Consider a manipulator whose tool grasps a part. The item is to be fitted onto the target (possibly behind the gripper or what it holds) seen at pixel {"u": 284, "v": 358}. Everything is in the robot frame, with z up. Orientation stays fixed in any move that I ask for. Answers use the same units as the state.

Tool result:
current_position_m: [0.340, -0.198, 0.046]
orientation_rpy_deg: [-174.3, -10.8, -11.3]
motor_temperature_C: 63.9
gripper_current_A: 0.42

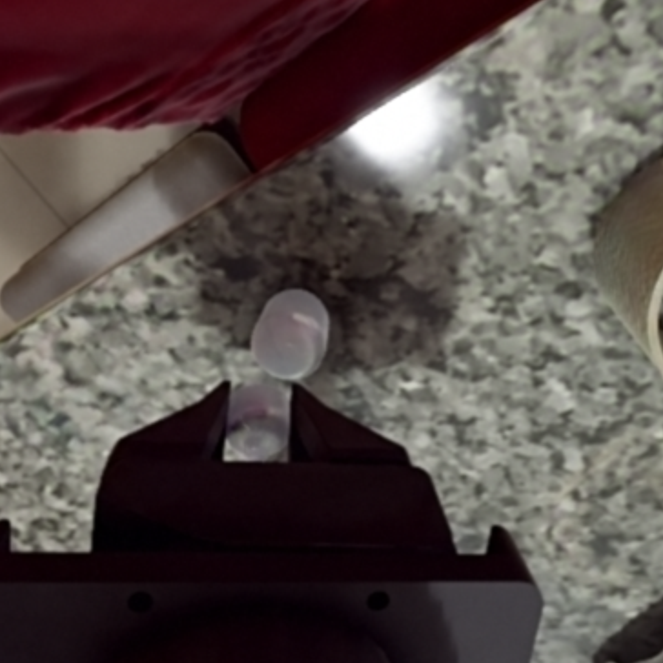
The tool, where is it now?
[0.340, -0.198, 0.046]
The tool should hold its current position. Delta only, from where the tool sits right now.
[0.000, 0.000, 0.000]
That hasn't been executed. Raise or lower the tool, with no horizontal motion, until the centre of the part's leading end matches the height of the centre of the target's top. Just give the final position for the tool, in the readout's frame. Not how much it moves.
[0.340, -0.198, 0.032]
